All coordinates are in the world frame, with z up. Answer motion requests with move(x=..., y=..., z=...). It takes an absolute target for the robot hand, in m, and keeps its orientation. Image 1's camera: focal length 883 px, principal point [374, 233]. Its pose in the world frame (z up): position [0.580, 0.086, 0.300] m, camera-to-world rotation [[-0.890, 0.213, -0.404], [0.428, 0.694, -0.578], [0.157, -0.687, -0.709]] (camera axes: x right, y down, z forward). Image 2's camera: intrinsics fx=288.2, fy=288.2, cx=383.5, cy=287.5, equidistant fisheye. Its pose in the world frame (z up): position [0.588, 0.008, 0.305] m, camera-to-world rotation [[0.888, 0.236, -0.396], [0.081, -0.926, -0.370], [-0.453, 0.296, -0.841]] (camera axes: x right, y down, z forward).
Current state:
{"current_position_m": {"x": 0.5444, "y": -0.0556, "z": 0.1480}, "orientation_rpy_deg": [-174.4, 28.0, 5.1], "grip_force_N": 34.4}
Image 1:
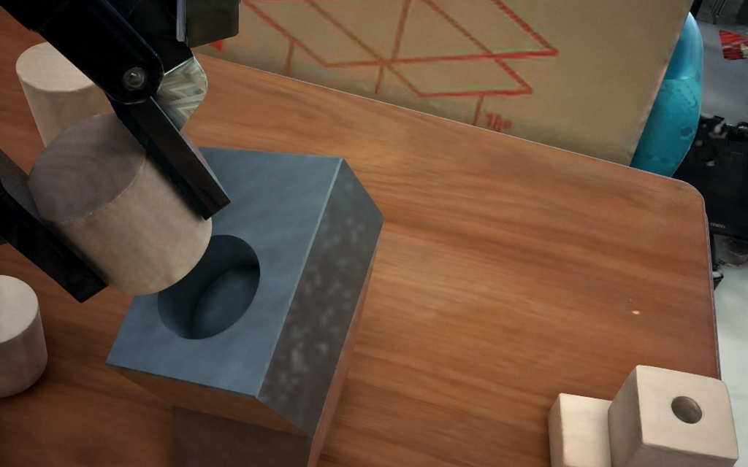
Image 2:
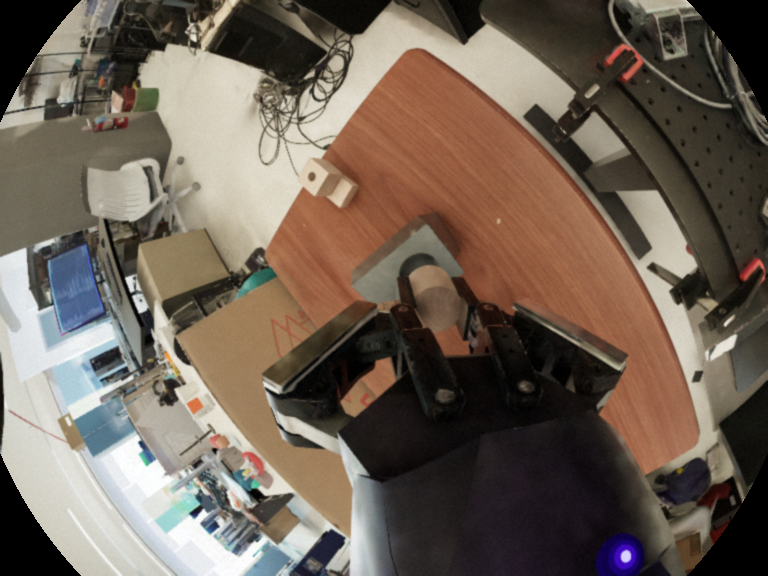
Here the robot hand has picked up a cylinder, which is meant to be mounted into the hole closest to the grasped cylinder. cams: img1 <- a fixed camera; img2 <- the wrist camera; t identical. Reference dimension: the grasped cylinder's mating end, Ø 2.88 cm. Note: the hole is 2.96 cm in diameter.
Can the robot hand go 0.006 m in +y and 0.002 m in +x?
move(x=0.5464, y=-0.0496, z=0.1480)
